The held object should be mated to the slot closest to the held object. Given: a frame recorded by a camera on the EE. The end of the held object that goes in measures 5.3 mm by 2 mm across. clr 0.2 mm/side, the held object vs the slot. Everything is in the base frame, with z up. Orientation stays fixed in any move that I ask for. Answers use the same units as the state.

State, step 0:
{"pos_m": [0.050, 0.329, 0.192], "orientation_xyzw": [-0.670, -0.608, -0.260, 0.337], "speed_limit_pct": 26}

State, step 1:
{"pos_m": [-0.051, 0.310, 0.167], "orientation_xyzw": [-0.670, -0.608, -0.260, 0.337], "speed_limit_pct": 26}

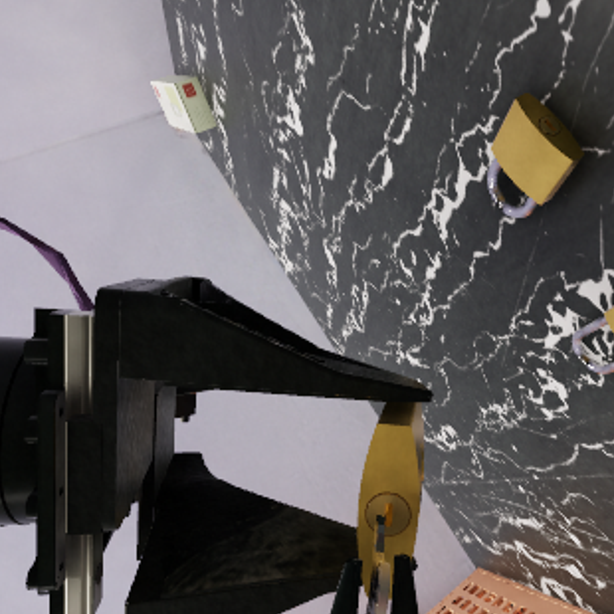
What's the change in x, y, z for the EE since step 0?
[-0.101, -0.019, -0.025]

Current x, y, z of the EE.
[-0.051, 0.310, 0.167]
